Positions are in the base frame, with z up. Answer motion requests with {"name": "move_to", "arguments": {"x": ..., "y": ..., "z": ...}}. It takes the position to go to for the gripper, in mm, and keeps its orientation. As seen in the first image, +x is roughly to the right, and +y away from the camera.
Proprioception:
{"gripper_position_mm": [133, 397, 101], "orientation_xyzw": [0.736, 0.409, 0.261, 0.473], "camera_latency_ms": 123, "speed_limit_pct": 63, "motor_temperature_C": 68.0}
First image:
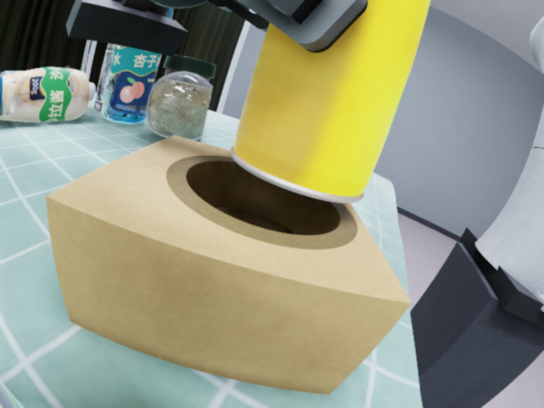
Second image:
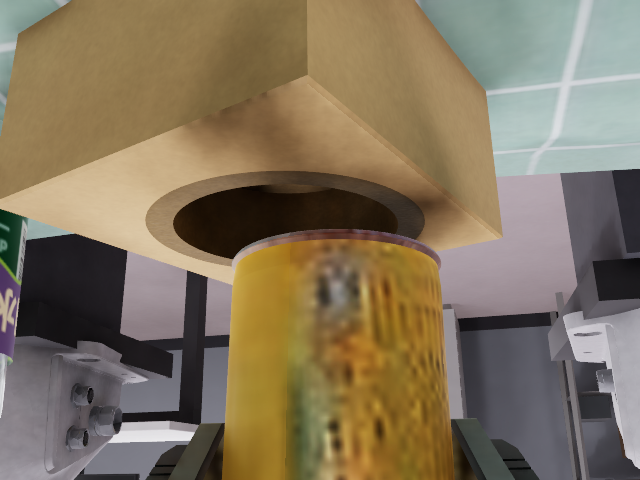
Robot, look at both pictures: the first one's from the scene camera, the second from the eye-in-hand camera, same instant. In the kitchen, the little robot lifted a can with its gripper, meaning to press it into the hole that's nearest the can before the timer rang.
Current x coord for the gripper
133 mm
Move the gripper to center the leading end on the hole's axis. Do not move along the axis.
{"name": "move_to", "arguments": {"x": 124, "y": 389, "z": 101}}
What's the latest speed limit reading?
63%
